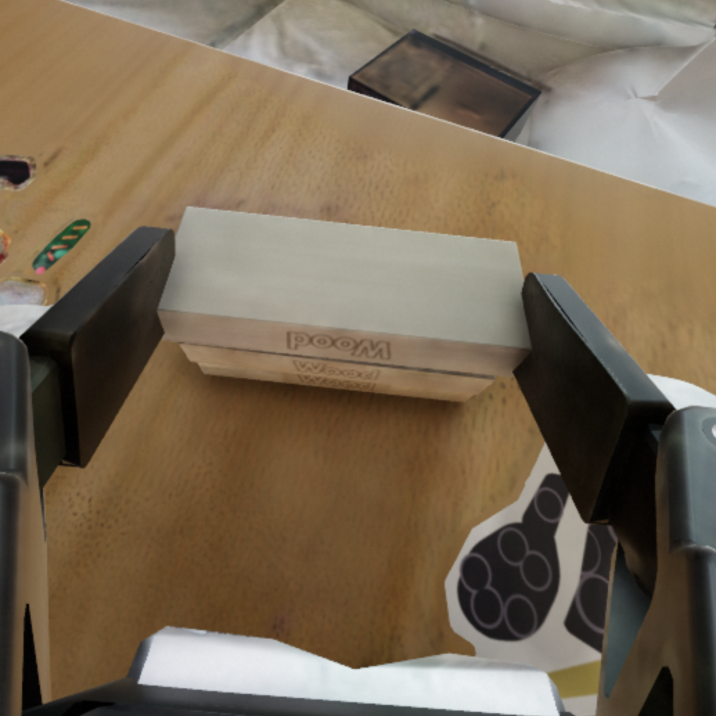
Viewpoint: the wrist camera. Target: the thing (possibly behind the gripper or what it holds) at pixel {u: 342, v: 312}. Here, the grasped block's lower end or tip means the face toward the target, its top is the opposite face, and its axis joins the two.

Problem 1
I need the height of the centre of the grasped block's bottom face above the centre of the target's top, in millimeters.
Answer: 10.0
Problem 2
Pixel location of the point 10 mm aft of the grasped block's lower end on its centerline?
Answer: [346, 283]
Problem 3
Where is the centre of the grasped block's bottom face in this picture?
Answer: [342, 305]
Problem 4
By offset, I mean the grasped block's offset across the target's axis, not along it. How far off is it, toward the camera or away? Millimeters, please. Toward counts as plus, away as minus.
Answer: +2.3 mm
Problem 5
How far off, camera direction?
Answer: 2.3 mm too close to the camera.
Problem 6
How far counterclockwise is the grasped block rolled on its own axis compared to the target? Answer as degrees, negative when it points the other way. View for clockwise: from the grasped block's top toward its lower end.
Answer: +0.6
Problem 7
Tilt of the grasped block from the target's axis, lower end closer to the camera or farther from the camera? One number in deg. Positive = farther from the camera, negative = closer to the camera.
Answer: -4.8
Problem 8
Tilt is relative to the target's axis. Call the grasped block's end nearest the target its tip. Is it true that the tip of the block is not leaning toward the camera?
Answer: No
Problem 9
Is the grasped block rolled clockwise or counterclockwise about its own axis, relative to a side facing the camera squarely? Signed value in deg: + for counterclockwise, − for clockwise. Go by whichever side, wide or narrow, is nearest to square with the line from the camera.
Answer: +4.1
